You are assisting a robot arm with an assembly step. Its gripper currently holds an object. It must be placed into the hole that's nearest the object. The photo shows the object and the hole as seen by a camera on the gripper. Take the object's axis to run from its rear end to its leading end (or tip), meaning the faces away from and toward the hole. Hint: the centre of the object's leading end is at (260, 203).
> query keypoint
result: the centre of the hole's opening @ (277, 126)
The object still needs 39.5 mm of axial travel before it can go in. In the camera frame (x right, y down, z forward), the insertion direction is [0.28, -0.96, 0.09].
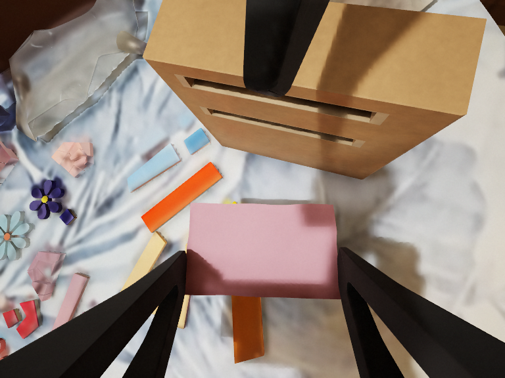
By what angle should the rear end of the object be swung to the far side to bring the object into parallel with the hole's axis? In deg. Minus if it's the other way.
5

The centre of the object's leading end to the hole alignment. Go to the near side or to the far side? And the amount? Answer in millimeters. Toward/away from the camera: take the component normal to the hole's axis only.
Far side, 0.2 mm

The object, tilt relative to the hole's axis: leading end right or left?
Left

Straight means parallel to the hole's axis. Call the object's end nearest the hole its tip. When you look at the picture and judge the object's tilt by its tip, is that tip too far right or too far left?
The tip is too far left.

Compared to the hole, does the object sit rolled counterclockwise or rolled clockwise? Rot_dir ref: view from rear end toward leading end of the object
Clockwise

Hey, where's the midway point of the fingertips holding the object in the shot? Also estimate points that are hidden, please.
(261, 259)

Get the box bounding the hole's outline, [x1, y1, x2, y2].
[206, 108, 356, 145]

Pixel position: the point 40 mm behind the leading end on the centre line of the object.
(260, 290)

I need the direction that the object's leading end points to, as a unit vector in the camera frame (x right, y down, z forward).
[0.01, -0.98, 0.18]

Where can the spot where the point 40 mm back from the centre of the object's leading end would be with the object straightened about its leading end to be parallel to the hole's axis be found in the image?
(237, 285)

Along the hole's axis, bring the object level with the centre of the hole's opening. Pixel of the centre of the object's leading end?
(282, 127)
